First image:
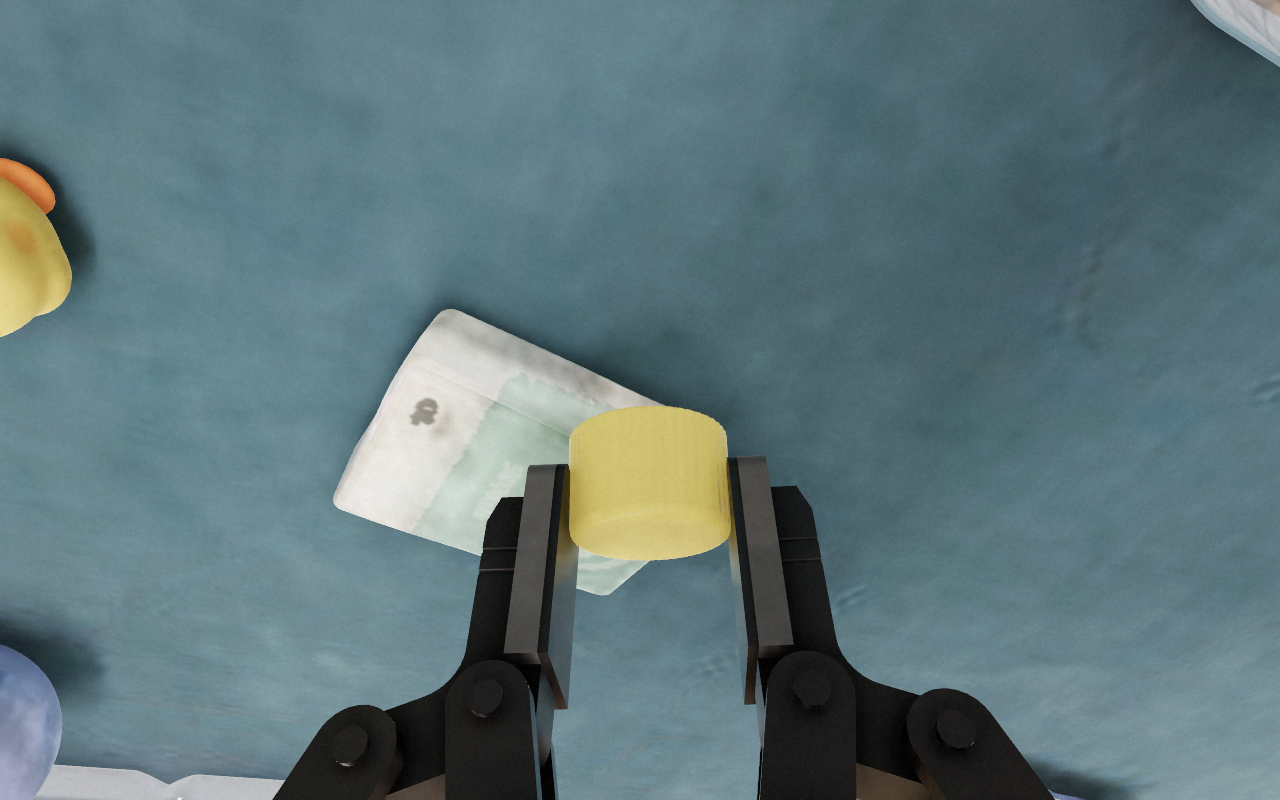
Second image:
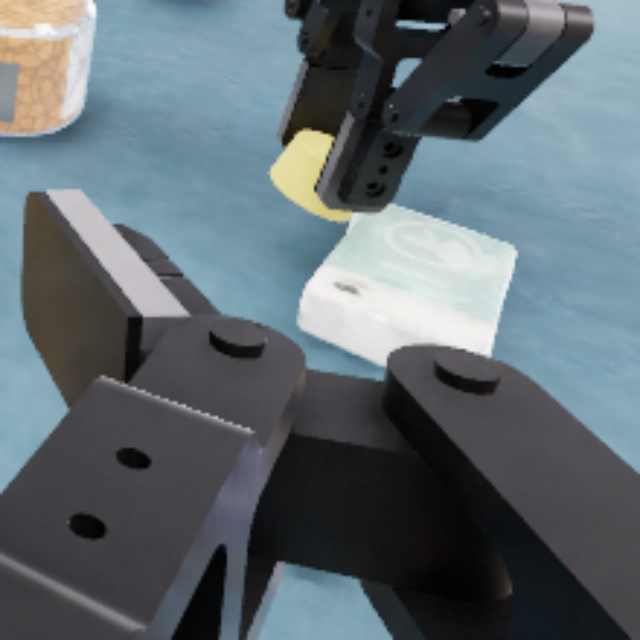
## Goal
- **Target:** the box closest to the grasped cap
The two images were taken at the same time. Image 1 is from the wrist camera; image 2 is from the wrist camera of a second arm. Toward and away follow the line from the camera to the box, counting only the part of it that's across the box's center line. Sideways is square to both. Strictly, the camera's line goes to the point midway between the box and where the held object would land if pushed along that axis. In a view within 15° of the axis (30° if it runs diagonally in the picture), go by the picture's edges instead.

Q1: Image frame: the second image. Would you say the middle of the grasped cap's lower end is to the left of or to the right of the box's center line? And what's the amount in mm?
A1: Left, 37 mm

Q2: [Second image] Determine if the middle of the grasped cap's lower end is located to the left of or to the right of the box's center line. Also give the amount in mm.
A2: Left, 37 mm

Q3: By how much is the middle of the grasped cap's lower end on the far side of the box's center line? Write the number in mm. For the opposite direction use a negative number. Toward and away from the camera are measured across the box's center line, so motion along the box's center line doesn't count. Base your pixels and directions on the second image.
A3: 12

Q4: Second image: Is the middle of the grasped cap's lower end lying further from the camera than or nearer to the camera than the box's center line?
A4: Further

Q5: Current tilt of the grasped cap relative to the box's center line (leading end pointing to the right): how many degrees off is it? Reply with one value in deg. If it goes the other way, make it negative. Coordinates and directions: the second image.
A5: -18

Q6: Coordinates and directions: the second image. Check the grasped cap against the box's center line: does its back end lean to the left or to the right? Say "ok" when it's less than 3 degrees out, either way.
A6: Right
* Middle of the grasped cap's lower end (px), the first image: (647, 439)
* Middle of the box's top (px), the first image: (524, 502)
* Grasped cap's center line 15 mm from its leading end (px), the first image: (650, 514)
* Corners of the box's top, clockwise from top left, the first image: (410, 365), (721, 496), (607, 604), (328, 509)
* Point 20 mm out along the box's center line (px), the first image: (515, 578)
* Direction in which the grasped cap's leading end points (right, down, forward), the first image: [-0.02, -0.89, 0.45]
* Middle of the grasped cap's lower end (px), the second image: (309, 194)
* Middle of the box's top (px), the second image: (416, 264)
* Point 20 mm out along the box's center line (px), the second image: (432, 217)
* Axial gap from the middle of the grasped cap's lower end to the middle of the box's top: 8 mm
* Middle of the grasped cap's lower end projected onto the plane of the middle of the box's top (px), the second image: (304, 211)
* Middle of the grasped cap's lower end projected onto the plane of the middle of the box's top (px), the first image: (647, 412)

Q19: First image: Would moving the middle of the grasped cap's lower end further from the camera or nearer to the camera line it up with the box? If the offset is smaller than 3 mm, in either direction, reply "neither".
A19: Further
